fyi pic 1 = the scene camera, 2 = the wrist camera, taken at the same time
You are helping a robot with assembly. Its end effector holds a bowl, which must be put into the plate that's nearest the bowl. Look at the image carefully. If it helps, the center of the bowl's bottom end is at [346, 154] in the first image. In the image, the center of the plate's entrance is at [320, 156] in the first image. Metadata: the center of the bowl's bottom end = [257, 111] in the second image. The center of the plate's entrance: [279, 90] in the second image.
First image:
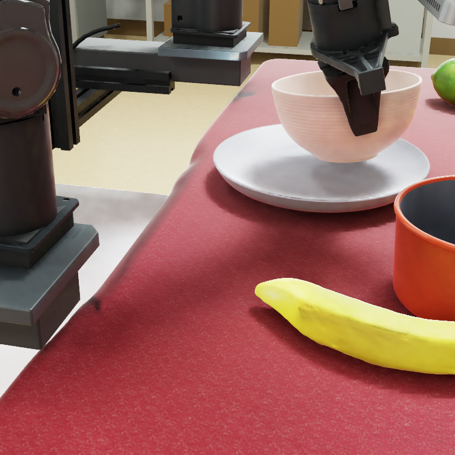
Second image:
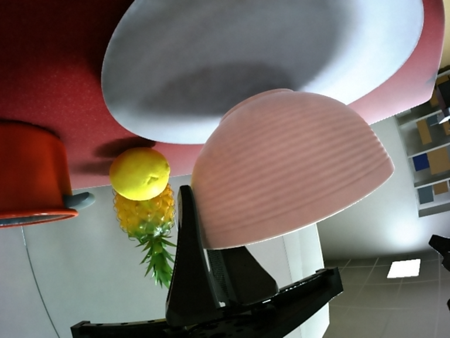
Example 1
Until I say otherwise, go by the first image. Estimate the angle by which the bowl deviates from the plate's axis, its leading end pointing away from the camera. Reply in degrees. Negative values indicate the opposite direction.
-6
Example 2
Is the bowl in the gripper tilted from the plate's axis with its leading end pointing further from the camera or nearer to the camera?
nearer
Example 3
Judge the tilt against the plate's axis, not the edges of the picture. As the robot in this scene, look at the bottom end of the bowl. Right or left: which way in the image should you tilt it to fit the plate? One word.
left
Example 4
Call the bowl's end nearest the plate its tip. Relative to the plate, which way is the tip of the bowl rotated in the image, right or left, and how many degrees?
Right, 6 degrees
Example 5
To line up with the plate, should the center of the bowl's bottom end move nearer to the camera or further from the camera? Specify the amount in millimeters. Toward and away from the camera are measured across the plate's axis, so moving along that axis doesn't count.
0 mm
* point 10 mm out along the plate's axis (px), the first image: [320, 147]
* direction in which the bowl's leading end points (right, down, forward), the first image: [0.08, 0.94, 0.34]
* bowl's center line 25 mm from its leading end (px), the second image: [271, 141]
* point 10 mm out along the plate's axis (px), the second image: [284, 103]
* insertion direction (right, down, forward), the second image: [-0.24, -0.96, 0.14]
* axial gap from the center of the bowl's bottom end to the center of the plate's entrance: 4 mm
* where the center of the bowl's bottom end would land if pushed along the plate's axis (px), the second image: [256, 107]
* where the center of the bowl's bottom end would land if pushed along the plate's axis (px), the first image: [346, 158]
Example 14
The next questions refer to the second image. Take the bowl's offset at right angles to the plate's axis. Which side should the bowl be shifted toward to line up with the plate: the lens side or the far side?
the lens side
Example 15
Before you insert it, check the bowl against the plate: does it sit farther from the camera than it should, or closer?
Farther
